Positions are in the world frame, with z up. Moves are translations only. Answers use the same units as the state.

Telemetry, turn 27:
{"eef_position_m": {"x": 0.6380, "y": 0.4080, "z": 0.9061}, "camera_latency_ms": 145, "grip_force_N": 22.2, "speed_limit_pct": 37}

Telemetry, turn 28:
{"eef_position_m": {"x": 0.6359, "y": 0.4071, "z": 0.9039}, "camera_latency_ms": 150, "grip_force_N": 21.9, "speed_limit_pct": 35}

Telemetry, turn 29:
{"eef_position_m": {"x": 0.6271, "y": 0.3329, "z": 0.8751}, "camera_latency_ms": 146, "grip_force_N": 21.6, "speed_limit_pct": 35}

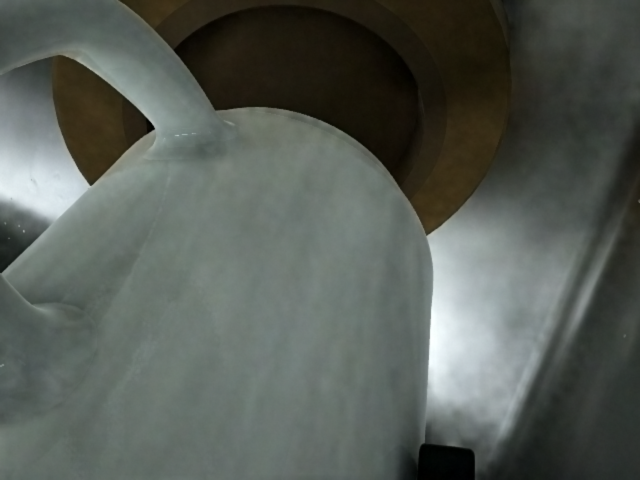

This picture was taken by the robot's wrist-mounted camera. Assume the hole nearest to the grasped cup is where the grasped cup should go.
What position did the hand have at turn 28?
{"x": 0.6359, "y": 0.4071, "z": 0.9039}
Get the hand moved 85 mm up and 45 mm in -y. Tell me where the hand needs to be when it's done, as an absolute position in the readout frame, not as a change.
{"x": 0.6271, "y": 0.2879, "z": 0.9601}
